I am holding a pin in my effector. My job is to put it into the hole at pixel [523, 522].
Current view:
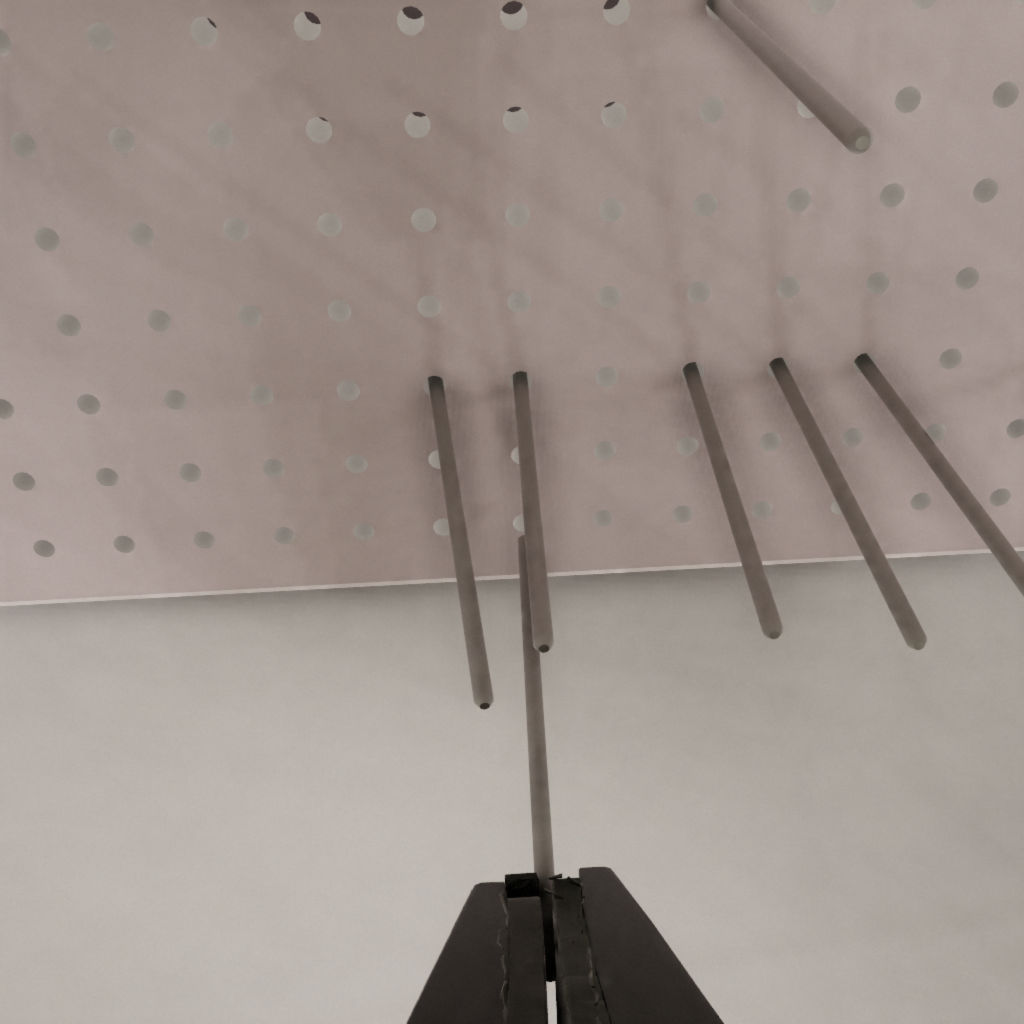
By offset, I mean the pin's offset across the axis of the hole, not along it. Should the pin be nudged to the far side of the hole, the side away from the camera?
Yes
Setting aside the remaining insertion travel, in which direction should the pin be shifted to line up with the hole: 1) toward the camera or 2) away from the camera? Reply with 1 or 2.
2
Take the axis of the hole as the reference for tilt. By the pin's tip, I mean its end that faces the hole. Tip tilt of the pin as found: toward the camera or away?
As found, the tip is tilted 3° toward the camera.
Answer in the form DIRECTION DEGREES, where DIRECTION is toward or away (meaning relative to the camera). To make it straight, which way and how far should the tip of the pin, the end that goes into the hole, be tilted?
away 3
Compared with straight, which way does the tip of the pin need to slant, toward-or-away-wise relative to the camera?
Away from the camera
